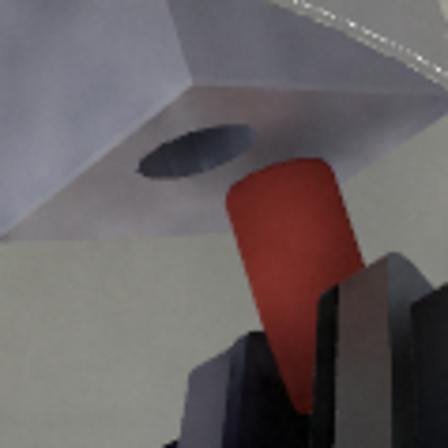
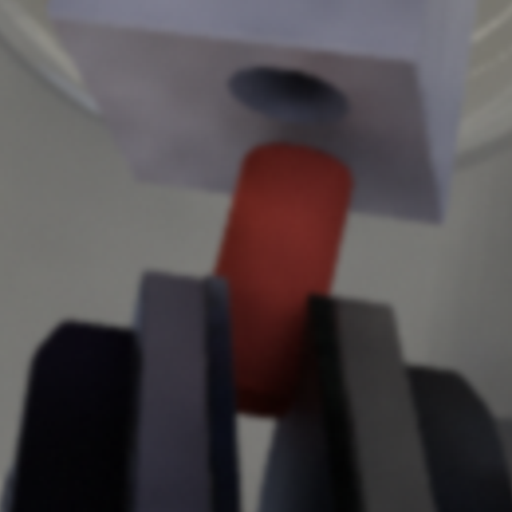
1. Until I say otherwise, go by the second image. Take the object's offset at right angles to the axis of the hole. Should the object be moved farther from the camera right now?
No

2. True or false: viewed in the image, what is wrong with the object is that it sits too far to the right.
True

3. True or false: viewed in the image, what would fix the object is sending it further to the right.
False

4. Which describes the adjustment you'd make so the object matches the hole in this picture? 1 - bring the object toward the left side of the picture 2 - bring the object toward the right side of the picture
1
